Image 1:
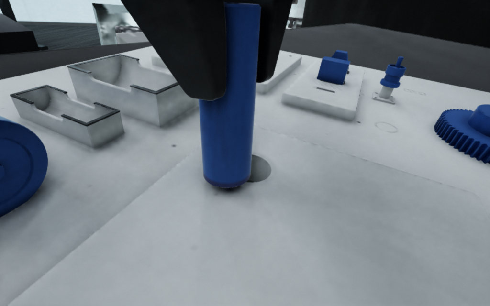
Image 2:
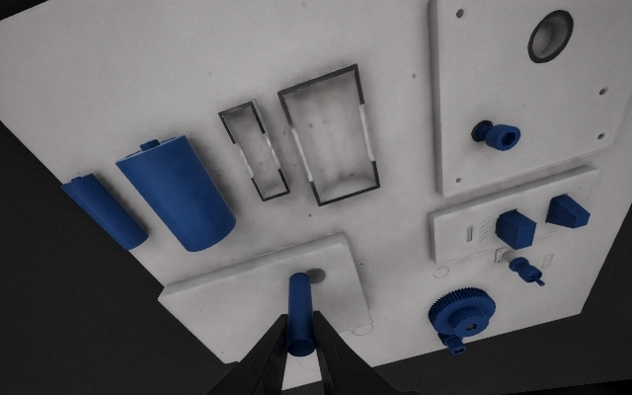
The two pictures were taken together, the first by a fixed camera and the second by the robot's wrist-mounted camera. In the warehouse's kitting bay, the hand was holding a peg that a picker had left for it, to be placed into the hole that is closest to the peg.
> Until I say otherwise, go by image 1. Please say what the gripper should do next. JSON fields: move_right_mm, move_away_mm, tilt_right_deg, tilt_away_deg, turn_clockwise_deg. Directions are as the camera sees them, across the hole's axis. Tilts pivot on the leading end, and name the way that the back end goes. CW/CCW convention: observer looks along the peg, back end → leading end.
{"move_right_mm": 7.7, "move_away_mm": 8.8, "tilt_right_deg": 3, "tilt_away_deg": -3, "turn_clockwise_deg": 0}
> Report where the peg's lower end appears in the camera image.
(227, 173)
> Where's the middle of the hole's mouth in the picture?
(249, 166)
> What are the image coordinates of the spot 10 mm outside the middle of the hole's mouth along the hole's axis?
(252, 145)
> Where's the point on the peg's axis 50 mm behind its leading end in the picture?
(227, 2)
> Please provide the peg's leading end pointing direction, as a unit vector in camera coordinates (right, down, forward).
[-0.04, 0.85, 0.53]
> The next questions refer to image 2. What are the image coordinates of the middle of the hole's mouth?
(314, 276)
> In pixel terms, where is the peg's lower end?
(299, 280)
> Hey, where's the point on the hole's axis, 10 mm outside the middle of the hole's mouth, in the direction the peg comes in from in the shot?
(315, 287)
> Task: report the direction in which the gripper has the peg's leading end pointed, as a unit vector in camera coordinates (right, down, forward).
[-0.09, -0.41, 0.91]
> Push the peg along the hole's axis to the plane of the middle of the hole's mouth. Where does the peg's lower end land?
(299, 277)
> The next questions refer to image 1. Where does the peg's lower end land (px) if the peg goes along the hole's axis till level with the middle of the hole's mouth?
(226, 180)
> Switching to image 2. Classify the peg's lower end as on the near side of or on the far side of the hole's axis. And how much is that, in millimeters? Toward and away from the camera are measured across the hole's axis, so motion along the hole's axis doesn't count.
Near side, 0.6 mm
